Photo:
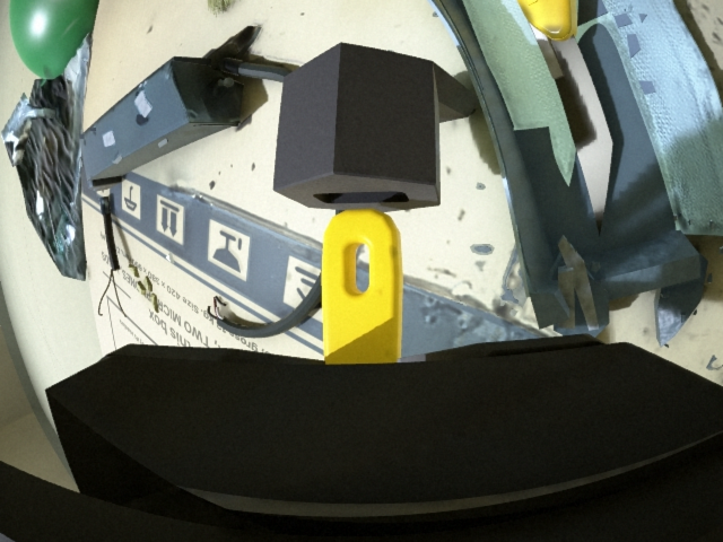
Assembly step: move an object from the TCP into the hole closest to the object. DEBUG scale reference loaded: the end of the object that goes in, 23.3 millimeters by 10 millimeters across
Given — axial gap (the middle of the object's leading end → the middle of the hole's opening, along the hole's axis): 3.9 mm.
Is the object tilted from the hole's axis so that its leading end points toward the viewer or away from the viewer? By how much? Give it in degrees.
0°
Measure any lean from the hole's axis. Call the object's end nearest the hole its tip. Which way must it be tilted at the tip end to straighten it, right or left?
right
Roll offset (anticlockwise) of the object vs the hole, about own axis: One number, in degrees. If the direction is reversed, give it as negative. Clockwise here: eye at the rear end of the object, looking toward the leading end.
2
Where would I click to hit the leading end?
(362, 210)
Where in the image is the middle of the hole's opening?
(361, 197)
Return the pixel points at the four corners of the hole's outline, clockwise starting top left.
(309, 194), (404, 191), (410, 202), (326, 204)
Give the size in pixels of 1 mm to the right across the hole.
3.3
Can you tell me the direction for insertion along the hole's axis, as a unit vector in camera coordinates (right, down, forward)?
[0.03, -1.00, 0.02]
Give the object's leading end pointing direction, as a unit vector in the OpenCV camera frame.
[0.00, -1.00, 0.01]
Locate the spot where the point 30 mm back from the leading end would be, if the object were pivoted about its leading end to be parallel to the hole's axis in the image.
(359, 309)
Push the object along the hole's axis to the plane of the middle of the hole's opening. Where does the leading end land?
(362, 198)
